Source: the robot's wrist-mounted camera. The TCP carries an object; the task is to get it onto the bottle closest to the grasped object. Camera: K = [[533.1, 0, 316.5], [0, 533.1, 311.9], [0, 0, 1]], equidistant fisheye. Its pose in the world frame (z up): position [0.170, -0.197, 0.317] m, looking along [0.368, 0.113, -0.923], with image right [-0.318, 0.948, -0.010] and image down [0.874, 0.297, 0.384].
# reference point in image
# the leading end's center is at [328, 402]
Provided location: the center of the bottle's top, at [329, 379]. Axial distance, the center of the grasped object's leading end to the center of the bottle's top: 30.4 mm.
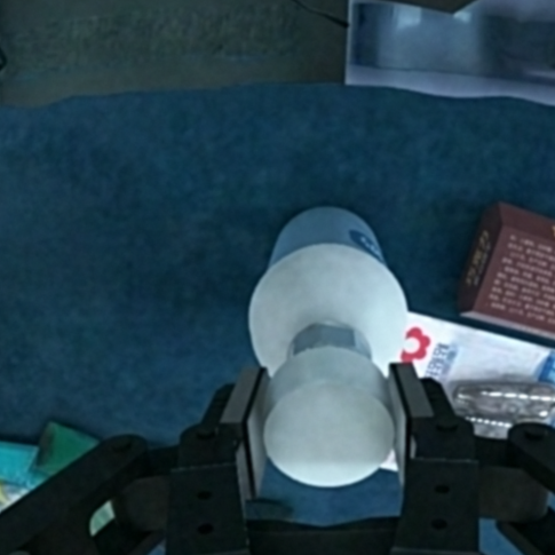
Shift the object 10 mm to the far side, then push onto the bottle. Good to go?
Yes. It's already straight, so go ahead.
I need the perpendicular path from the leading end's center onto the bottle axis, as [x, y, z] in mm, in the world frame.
[9.3, 3.9, 0.0]
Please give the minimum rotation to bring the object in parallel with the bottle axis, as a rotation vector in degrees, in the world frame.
[1, -1, 0]
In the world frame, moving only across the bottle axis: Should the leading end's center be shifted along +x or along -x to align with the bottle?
+x
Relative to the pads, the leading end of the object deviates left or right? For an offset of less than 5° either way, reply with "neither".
neither
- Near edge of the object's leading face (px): [327, 346]
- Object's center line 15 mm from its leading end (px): [329, 433]
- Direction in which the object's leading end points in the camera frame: [0.00, -0.41, 0.91]
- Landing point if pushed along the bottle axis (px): [327, 354]
